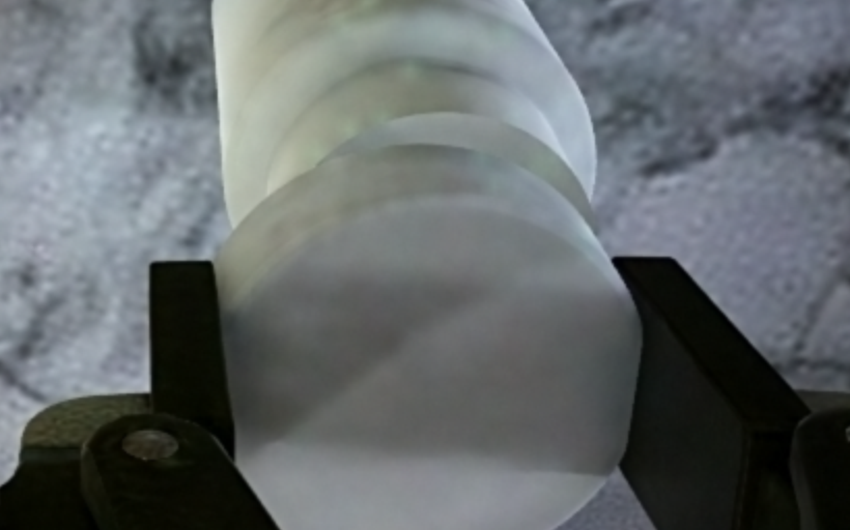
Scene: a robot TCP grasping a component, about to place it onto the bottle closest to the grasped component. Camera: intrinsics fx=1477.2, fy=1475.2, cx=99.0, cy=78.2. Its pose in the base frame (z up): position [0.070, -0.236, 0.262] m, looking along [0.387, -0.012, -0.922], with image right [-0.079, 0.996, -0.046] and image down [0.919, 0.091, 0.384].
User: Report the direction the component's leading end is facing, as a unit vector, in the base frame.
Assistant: [0.03, -0.05, -1.00]

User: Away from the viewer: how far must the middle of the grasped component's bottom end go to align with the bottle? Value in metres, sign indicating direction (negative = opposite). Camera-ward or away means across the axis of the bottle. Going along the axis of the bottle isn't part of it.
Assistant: 0.006

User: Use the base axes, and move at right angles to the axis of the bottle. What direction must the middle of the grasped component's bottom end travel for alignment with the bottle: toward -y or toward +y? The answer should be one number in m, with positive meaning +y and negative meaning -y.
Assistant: 0.008

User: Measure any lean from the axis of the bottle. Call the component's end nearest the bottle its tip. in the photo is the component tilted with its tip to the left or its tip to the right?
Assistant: left

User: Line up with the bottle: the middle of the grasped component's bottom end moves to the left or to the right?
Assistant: right

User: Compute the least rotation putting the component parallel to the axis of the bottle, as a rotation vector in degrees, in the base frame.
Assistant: [3, 2, 0]
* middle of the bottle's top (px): (433, 258)
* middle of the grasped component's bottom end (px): (402, 333)
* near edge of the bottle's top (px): (393, 118)
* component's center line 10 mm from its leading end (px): (420, 381)
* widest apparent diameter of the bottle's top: 326 px
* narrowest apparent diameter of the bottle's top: 276 px
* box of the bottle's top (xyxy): [273, 113, 598, 392]
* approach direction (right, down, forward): [0.05, -0.38, 0.92]
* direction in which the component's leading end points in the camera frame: [0.00, -0.36, 0.93]
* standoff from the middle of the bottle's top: 0.023 m
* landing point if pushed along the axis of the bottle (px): (375, 233)
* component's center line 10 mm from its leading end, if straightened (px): (415, 384)
